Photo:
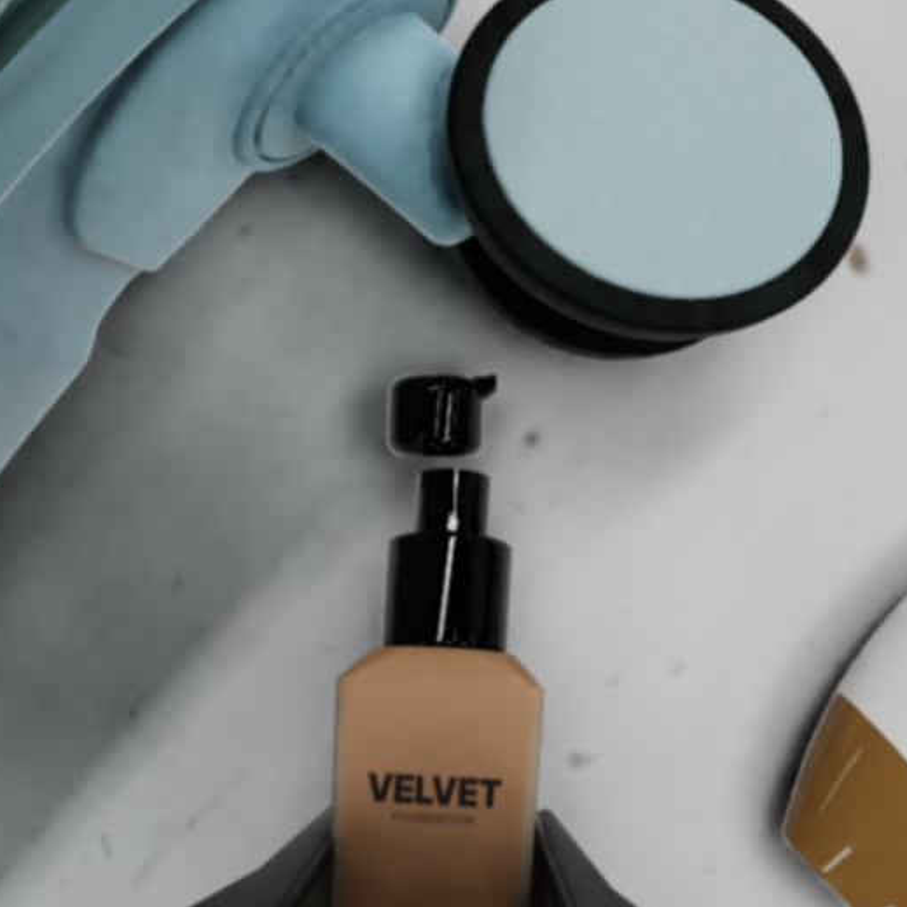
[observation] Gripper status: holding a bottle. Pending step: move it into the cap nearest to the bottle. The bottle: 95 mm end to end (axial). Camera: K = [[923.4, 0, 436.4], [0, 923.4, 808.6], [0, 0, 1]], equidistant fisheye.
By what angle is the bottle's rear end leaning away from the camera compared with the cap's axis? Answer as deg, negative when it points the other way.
-16

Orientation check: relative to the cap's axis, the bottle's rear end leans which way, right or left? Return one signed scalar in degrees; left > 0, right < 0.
2

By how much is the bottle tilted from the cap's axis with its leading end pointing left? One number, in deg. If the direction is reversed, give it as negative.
-2

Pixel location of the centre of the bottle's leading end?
[454, 478]

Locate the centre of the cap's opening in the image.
[434, 456]

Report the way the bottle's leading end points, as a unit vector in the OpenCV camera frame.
[0.05, -0.99, -0.10]

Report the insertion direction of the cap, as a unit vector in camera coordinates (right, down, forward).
[0.03, -0.93, -0.37]

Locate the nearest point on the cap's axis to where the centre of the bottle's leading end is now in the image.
[433, 477]

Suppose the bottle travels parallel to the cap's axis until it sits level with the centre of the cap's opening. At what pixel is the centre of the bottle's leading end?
[454, 456]
